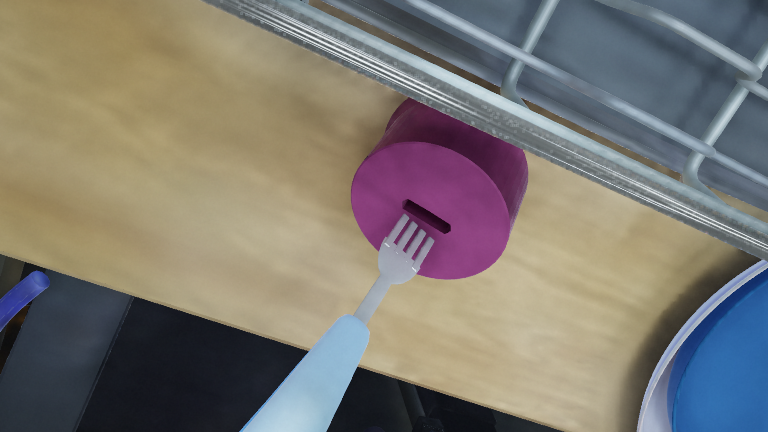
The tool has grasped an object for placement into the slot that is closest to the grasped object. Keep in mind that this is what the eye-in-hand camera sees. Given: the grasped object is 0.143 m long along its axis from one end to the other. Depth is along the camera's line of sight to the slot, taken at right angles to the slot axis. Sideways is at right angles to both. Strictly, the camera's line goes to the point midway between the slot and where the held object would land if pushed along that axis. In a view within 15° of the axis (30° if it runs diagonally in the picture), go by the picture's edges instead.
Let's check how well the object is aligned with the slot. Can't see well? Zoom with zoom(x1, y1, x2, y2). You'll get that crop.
zoom(290, 150, 490, 350)
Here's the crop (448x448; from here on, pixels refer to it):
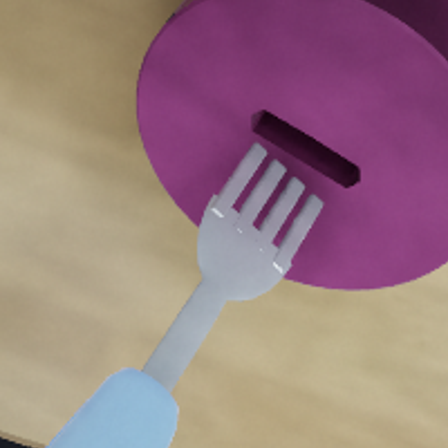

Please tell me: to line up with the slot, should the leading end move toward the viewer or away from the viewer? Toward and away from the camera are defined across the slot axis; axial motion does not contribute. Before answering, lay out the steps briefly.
Leading end at (289,173), slot at (305,148)
Gap along the axis ≈ 2.4 mm
Pushed straight in, it lands at (293,165)
Its miss has a component of 20.8 px away from the viewer
Scale that way ≈ 4.07 px/mm
Offset = 20.8 / 4.07 = 5.1 mm
So: toward

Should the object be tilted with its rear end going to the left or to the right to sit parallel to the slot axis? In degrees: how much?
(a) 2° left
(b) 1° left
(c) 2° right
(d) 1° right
c

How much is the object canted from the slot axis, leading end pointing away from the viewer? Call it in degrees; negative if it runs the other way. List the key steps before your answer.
If it were straight, the object would be seen about 42° from end-on
It's seen about 47° from end-on
Its rear end leans 47 - 42 = 5° away from the viewer, so its leading end points toward the viewer
So: -5

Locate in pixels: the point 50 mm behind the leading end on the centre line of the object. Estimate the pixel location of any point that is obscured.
(168,364)

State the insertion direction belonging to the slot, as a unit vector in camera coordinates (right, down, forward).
[0.37, -0.57, 0.74]

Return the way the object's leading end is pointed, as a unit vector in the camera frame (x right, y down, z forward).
[0.43, -0.60, 0.67]

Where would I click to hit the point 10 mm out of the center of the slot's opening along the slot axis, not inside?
(287,180)

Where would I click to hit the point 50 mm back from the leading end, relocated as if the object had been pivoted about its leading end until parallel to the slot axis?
(186,356)
